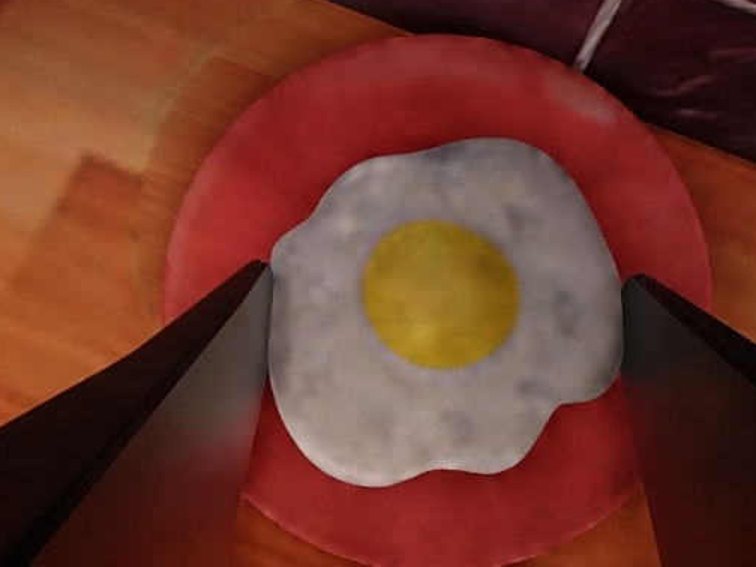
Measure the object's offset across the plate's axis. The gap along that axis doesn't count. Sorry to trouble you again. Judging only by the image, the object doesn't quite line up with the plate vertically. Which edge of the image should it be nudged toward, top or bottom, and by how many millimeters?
Top, 5 mm
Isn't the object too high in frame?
No
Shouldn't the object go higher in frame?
Yes
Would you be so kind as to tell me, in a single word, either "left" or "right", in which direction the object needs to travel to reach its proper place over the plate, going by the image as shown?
right
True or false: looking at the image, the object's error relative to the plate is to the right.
False
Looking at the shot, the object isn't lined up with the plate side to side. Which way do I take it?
Right
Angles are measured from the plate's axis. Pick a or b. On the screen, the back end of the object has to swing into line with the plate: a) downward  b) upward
a
